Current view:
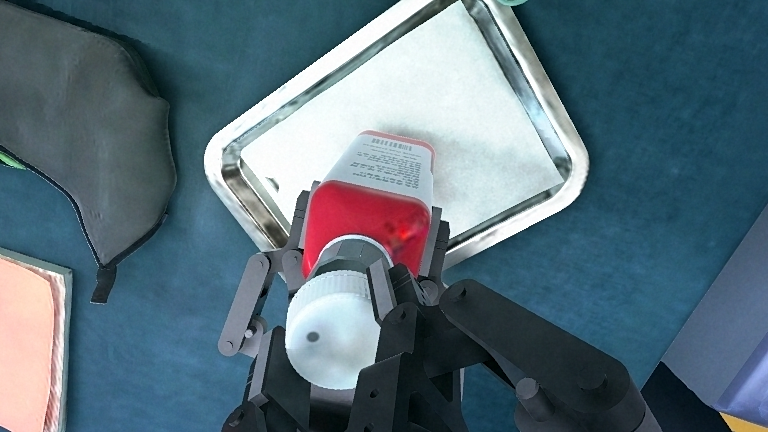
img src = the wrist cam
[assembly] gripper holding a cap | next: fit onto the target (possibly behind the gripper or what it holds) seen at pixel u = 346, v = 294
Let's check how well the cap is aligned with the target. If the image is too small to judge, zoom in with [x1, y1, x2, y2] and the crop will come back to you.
[280, 210, 480, 410]
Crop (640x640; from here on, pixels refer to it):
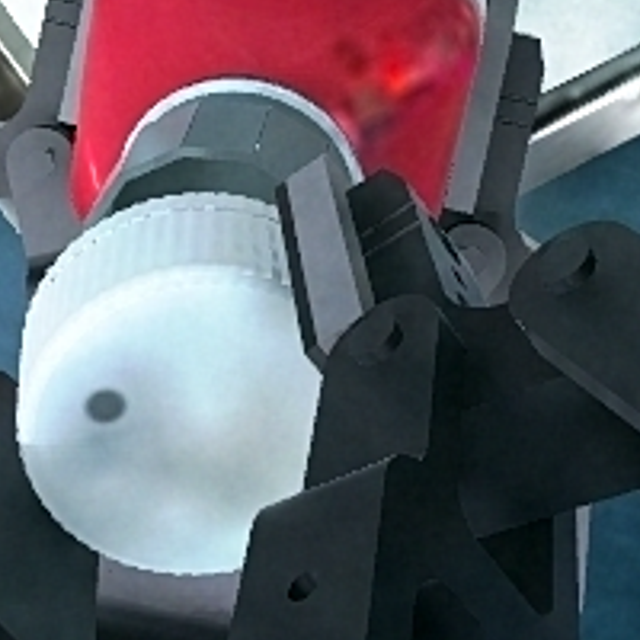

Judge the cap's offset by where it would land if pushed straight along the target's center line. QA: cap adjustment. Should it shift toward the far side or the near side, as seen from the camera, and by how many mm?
Near side, 1.6 mm

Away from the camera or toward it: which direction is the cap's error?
Away from the camera.

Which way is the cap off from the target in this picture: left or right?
right

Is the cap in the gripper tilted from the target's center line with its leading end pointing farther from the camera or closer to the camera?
farther

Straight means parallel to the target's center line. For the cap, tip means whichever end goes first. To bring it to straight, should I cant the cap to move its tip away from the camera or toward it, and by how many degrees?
Tip toward the camera, 5°

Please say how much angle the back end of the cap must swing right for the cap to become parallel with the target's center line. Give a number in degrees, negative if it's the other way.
-13

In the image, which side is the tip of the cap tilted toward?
Left

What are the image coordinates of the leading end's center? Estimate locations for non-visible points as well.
[197, 342]

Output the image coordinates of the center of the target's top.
[213, 271]

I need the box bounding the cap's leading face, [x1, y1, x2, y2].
[23, 189, 366, 483]

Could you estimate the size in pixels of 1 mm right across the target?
7.9

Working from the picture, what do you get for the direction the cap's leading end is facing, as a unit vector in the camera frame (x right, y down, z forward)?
[-0.13, -0.36, 0.92]

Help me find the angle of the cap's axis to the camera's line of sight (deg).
33°

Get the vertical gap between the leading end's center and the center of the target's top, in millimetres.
13.3 mm

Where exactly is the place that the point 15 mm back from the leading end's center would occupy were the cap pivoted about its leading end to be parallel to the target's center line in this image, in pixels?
[171, 418]

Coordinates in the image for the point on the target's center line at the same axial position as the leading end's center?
[193, 329]
